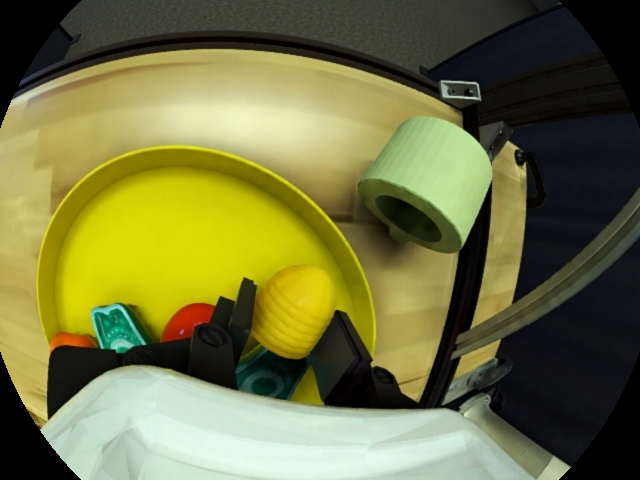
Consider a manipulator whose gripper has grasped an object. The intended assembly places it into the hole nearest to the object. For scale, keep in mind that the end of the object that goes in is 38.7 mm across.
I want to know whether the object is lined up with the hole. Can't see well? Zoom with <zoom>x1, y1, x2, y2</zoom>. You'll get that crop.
<zoom>180, 80, 480, 380</zoom>
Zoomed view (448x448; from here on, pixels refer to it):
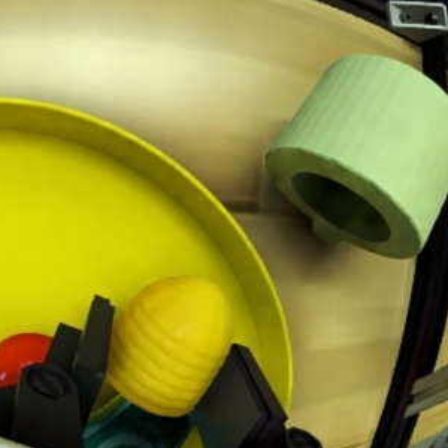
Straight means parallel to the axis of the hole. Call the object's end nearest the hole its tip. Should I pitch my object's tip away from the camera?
Yes.
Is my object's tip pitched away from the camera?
No.
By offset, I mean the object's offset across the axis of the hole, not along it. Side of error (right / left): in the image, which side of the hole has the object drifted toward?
Left
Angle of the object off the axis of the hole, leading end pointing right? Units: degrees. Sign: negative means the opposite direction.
+2
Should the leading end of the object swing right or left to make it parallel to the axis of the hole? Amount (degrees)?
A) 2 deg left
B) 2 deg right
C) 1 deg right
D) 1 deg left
A
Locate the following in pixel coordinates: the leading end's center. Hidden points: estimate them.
x=214, y=282
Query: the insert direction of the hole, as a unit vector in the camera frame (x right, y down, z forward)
[0.57, -0.82, 0.06]
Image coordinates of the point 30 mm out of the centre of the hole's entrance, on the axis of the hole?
x=292, y=283
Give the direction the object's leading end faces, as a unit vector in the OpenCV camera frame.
[0.58, -0.81, -0.11]
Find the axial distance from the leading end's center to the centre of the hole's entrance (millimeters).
43.8
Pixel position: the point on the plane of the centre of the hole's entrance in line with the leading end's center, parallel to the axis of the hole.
x=288, y=173
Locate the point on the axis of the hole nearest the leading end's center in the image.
x=268, y=319
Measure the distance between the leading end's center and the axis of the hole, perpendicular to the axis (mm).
21.3
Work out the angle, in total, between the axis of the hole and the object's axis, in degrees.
10
